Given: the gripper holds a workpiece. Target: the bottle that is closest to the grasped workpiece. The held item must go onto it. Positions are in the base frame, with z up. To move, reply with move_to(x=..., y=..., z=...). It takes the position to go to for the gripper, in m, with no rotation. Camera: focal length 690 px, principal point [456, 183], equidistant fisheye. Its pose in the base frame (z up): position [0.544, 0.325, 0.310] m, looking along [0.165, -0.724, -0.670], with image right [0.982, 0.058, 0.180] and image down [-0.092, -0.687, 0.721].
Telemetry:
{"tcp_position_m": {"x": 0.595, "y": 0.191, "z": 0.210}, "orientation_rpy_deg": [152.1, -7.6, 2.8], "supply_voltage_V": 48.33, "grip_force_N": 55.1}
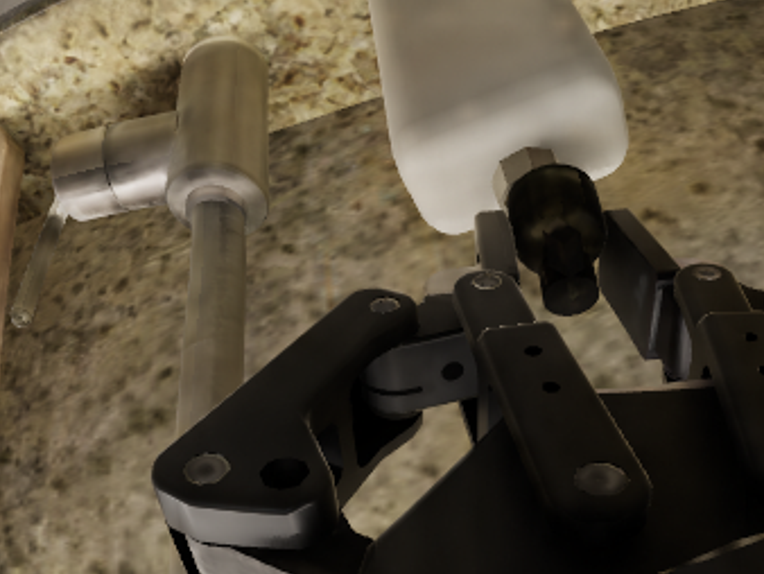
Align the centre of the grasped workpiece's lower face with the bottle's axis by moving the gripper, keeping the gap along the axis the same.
move_to(x=0.593, y=0.186, z=0.210)
